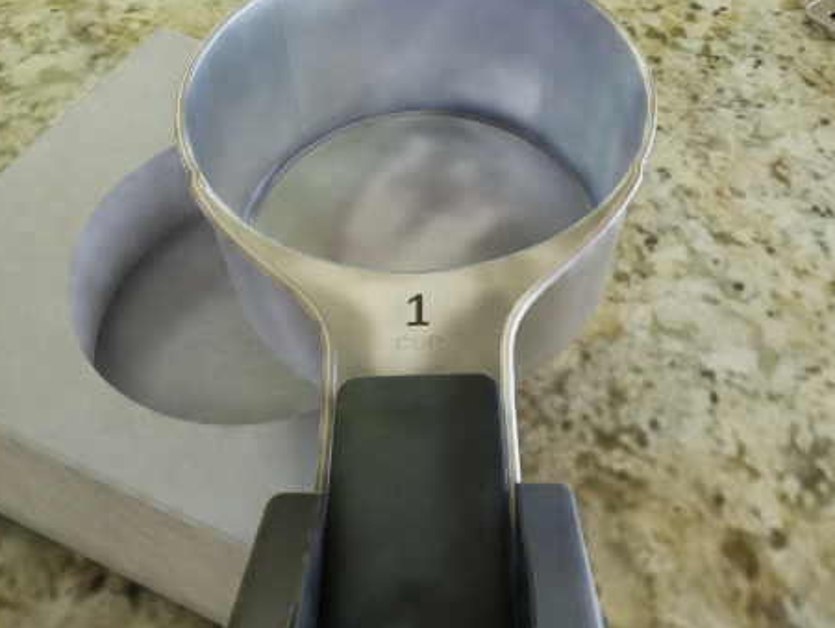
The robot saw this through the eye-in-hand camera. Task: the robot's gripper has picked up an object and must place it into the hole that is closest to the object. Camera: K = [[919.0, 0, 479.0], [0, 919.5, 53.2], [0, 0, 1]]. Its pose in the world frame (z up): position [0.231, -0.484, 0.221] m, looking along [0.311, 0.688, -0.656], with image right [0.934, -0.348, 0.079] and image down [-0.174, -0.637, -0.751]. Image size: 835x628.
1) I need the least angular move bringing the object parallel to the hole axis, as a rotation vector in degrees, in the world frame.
[2, 3, 0]
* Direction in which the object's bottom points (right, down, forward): [-0.02, 0.76, 0.65]
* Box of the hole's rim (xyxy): [66, 122, 439, 424]
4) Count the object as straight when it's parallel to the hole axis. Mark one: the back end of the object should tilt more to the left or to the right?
right
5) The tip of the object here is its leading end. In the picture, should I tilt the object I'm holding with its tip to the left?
Yes
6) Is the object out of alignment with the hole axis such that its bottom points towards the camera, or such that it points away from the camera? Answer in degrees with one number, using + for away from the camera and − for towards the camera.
-1
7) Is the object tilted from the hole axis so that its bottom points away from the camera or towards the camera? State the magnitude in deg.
Towards, 1°
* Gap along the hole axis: 18 mm
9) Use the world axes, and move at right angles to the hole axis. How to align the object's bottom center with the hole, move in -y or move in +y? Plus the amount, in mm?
+y, 20 mm
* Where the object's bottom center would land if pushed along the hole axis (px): (420, 287)
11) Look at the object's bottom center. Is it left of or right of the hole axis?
Right
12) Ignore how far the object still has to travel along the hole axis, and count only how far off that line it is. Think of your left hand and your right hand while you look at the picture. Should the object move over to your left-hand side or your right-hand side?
It should move over to the left-hand side.
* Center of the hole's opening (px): (259, 251)
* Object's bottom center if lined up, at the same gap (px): (253, 201)
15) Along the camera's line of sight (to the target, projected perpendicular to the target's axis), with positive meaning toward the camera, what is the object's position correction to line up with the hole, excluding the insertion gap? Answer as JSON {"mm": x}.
{"mm": -13}
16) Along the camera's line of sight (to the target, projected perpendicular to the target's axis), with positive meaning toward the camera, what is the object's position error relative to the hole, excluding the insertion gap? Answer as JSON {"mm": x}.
{"mm": 13}
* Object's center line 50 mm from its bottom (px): (418, 64)
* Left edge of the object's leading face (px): (236, 257)
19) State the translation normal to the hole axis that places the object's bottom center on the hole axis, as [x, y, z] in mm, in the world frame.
[-32.8, 20.5, 0.0]
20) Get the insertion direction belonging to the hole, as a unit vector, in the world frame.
[0.00, 0.00, -1.00]
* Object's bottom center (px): (423, 238)
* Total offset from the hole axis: 39 mm
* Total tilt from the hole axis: 3°
